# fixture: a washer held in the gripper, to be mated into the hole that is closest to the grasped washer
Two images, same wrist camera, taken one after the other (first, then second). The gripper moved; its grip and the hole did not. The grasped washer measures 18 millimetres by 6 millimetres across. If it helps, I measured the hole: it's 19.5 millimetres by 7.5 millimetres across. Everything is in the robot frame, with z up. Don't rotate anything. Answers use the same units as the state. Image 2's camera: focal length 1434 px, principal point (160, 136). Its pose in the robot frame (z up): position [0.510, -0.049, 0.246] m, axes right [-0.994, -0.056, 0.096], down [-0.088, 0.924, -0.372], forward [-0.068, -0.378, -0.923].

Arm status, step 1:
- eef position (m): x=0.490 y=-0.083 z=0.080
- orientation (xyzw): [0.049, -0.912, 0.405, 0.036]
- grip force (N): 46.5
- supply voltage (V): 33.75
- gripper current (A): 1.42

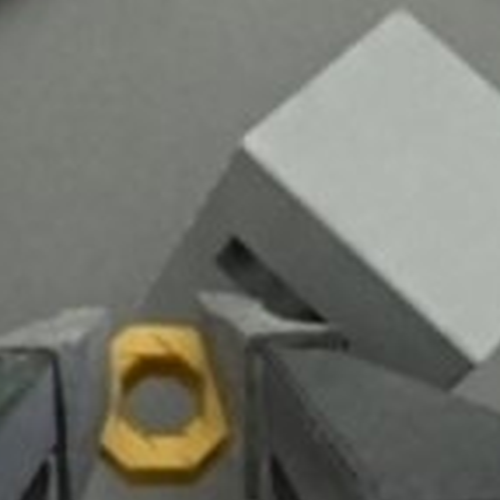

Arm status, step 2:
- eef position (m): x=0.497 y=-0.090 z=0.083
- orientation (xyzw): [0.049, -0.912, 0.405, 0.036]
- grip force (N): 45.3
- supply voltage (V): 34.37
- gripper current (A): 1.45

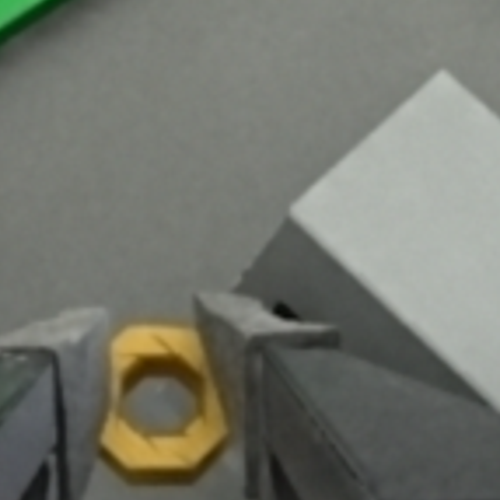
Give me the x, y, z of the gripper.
x=0.497 y=-0.090 z=0.083
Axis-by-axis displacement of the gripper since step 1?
x=0.007 y=-0.007 z=0.003
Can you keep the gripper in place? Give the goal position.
x=0.497 y=-0.090 z=0.083
